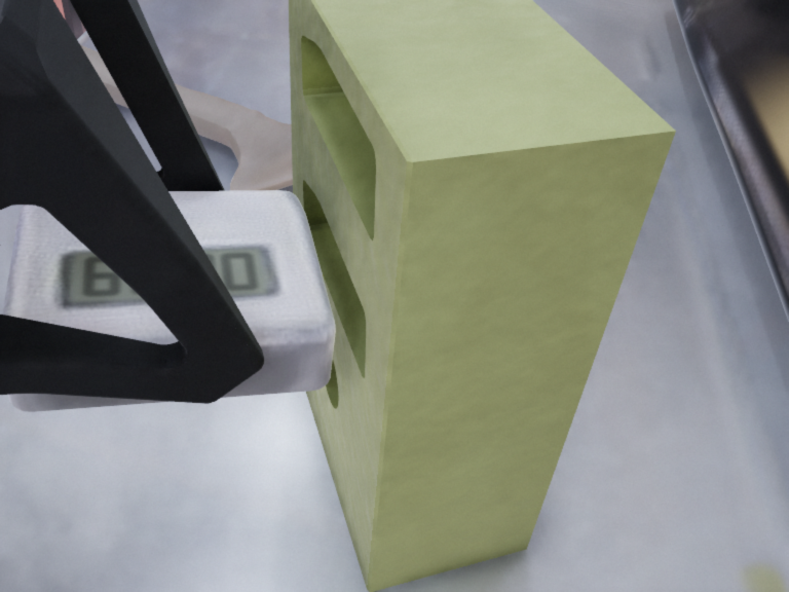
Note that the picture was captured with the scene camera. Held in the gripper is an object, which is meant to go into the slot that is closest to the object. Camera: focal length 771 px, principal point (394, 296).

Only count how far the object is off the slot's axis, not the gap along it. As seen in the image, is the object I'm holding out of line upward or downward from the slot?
downward
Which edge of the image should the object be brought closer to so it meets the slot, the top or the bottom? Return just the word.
top
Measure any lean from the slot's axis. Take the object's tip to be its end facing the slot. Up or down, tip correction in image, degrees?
Up 6.4°
